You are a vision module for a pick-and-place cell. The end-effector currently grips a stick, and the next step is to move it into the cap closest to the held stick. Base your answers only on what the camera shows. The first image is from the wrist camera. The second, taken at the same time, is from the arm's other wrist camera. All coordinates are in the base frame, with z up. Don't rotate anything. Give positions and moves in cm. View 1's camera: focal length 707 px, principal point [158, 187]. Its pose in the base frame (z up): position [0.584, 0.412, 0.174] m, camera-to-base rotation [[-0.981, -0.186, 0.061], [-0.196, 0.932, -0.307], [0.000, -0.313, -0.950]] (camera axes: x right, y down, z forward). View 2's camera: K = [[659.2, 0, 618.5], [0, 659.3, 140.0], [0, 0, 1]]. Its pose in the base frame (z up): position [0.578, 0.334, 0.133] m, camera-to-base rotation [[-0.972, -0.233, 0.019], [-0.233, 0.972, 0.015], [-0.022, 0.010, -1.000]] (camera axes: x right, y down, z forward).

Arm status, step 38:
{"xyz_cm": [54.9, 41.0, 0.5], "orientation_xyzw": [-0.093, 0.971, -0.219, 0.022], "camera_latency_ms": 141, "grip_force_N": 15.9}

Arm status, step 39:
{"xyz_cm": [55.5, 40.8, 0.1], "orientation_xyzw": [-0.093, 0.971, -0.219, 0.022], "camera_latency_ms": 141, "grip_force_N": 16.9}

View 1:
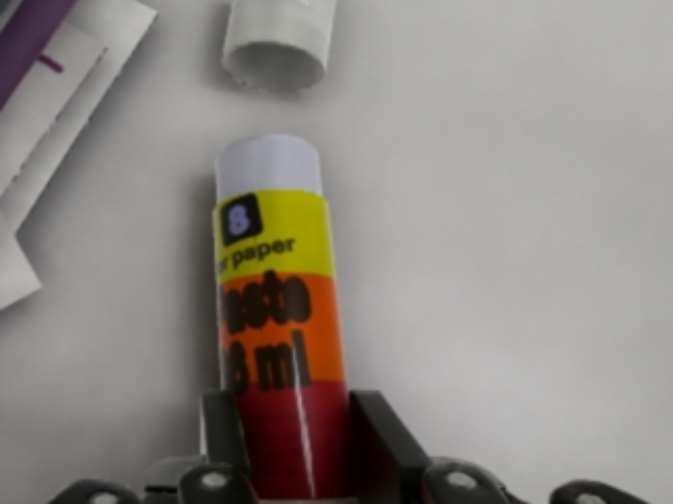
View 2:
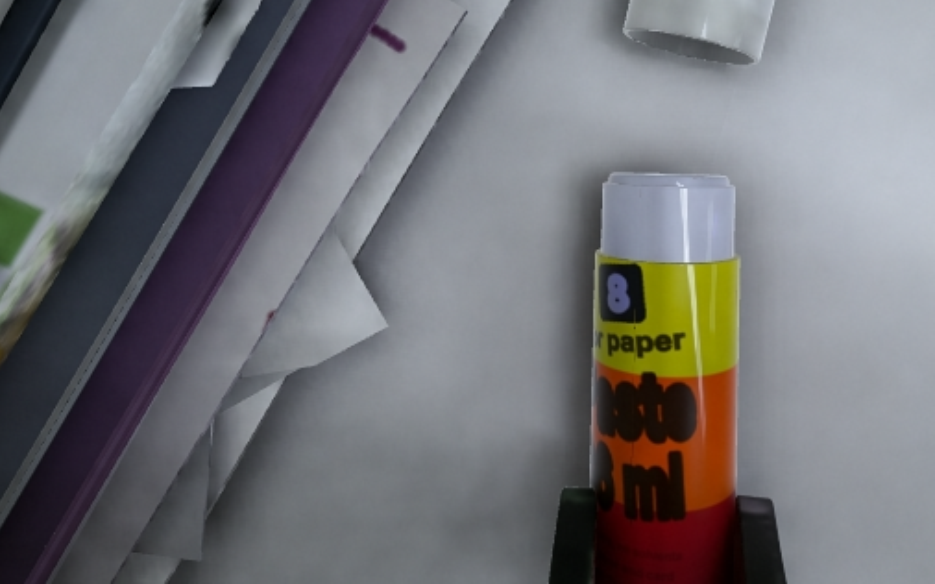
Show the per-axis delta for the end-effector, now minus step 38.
[0.6, -0.2, -0.4]
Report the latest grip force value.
16.9 N
